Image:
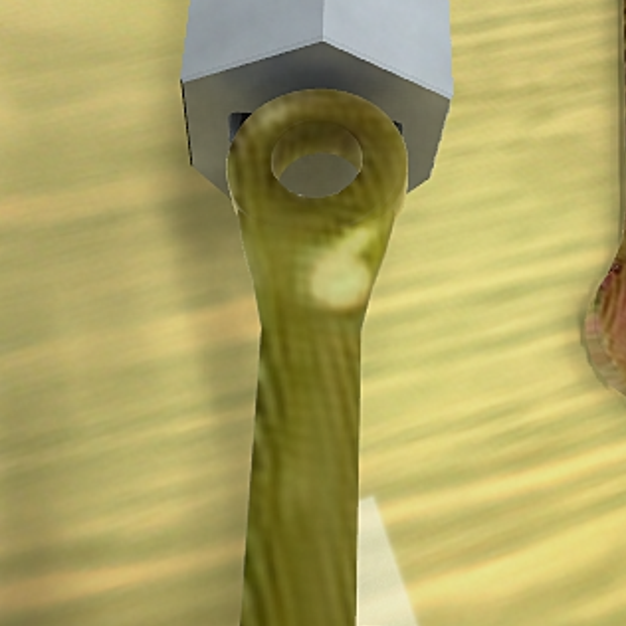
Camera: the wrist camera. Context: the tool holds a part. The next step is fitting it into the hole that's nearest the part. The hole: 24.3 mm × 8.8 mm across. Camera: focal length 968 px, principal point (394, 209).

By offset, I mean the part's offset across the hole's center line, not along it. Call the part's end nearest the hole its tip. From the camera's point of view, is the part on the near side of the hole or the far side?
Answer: The near side.
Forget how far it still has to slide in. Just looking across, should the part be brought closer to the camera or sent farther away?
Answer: farther away
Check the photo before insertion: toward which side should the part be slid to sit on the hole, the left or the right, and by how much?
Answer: The left, 0.7 mm
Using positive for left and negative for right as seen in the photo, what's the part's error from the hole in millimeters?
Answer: -0.7 mm
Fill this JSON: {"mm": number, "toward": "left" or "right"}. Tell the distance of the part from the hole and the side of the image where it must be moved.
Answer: {"mm": 0.7, "toward": "left"}
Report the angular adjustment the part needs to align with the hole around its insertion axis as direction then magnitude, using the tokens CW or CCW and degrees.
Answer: CW 6
